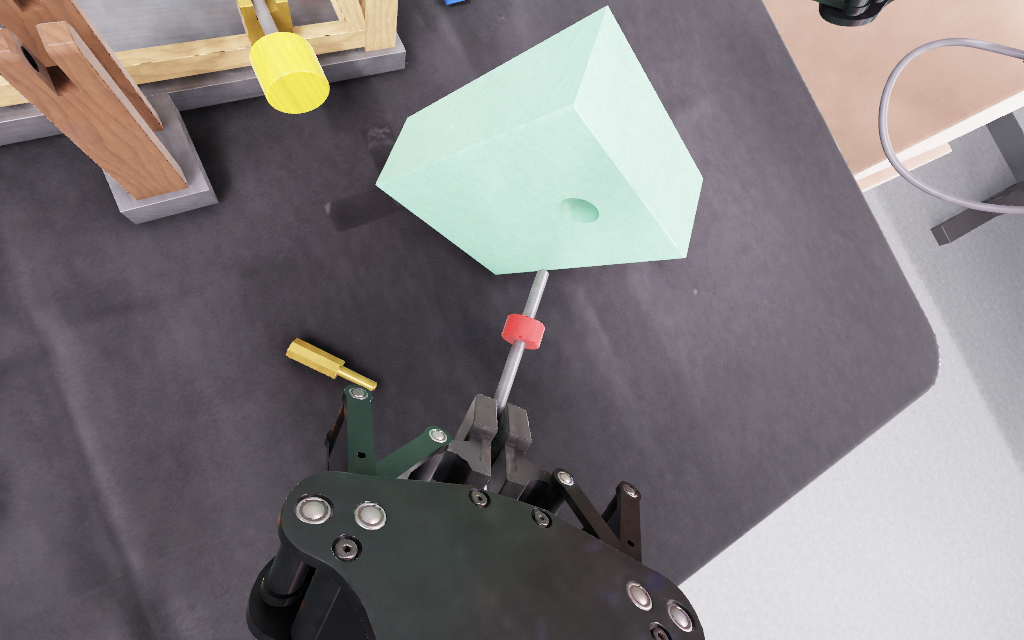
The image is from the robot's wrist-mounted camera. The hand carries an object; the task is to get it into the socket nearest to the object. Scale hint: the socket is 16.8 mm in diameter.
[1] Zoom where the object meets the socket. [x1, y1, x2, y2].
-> [380, 110, 710, 440]
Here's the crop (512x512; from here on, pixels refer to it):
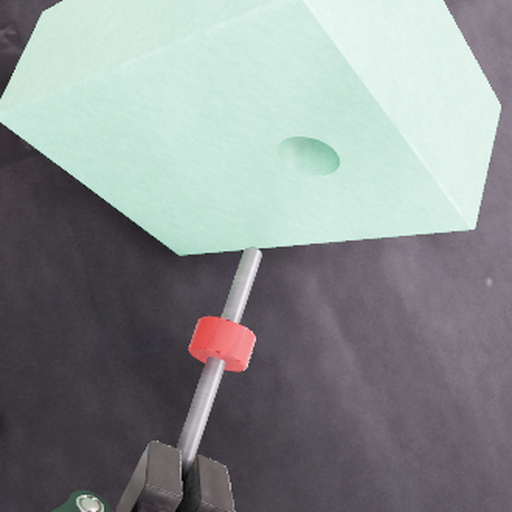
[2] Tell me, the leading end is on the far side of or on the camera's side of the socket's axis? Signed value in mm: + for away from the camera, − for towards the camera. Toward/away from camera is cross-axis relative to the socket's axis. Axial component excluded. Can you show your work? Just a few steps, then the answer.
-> Leading end at (254, 249), socket at (308, 156)
Gap along the axis ≈ 31.8 mm
Pushed straight in, it lands at (289, 139)
Its miss has a component of 10.9 px towards the camera
Scale that way ≈ 2.22 px/mm
Offset = 10.9 / 2.22 = 4.9 mm
So: -4.9
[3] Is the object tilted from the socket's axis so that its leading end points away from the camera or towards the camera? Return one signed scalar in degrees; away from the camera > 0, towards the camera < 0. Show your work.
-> If it were straight, the object would be seen about 66° from end-on
It's seen about 66° from end-on
Its back end leans 66 - 66 = 0°
So: 0
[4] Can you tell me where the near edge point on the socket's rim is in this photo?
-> (314, 138)
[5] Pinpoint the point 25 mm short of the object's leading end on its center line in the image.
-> (222, 344)
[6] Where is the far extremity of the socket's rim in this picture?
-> (302, 173)
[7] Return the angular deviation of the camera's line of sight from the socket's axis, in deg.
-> 57 deg
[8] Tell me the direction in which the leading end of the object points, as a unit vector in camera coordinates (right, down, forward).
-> [0.32, -0.91, 0.28]
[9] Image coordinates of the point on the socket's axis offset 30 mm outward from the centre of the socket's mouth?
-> (276, 257)
